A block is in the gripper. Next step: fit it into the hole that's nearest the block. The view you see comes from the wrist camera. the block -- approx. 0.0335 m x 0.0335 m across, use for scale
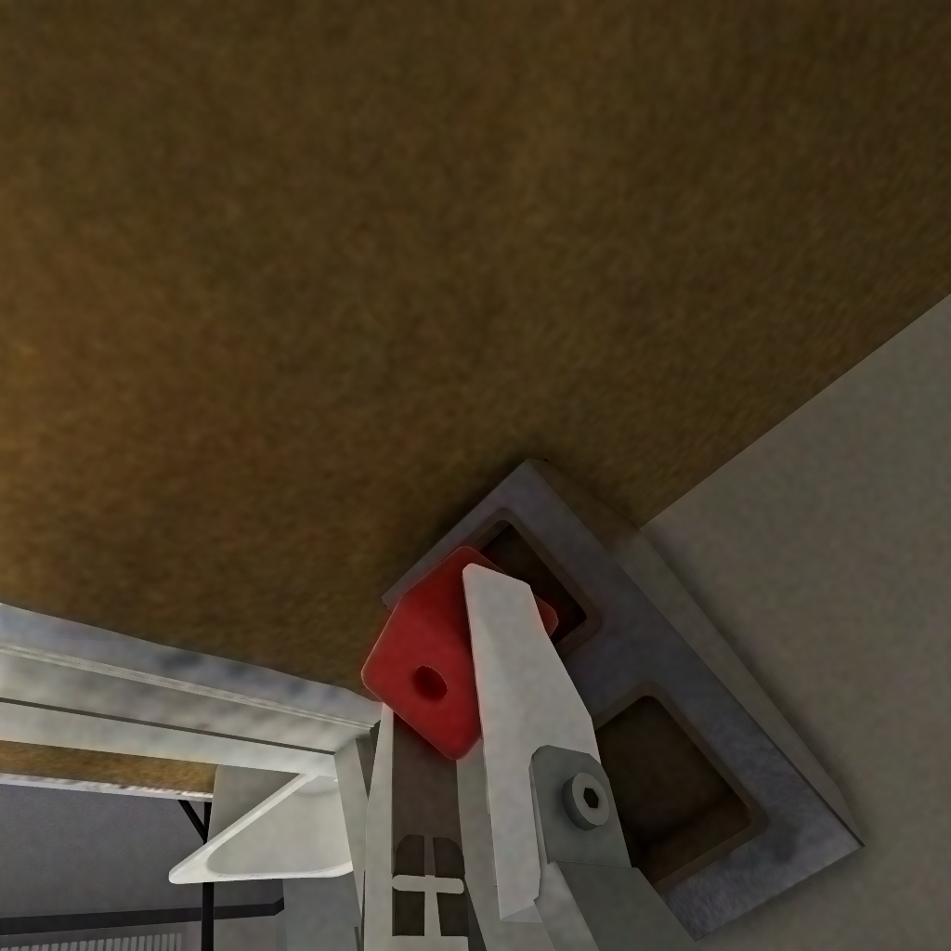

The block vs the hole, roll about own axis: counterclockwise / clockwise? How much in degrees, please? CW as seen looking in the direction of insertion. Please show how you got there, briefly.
Across its leading end, its midline runs from (443, 580) to (534, 651)
Matched to the hole, that would run from (449, 572) to (527, 658)
So it's rolled about 12° counterclockwise
Answer: Counterclockwise, 12°
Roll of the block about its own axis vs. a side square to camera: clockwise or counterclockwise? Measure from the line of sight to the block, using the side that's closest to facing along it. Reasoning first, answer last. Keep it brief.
Across its leading end, its midline runs from (443, 580) to (534, 651)
Square to the camera, that would run from (445, 576) to (532, 654)
So it's rolled about 5° counterclockwise
Answer: Counterclockwise
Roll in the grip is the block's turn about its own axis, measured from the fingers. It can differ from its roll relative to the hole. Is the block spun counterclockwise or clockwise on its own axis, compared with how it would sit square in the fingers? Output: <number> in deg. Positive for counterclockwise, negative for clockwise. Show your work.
Across its leading end, its midline runs from (443, 580) to (534, 651)
Square in the fingers, that would run from (448, 573) to (529, 657)
So it's rolled about 11° counterclockwise
Answer: 11
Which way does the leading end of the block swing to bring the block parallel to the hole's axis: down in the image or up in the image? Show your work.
Leading end at (488, 614)
30 mm back along its center line: (436, 676)
If it were straight, that would be at (443, 643)
The difference has a component of 36.4 px down in the image
At about 4.23 px/mm, that's 36.4 / 4.23 = 8.6 mm
Its back end leans asin(8.6 / 30) = 17° that way, so its leading end points up in the image
Answer: Down
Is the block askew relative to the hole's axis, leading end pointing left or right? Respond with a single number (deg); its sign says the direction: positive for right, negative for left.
5
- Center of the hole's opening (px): (499, 607)
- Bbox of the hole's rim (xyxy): [417, 515, 591, 698]
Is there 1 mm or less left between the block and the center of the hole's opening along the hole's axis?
No
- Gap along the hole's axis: 10.1 mm
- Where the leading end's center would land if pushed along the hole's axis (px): (499, 607)
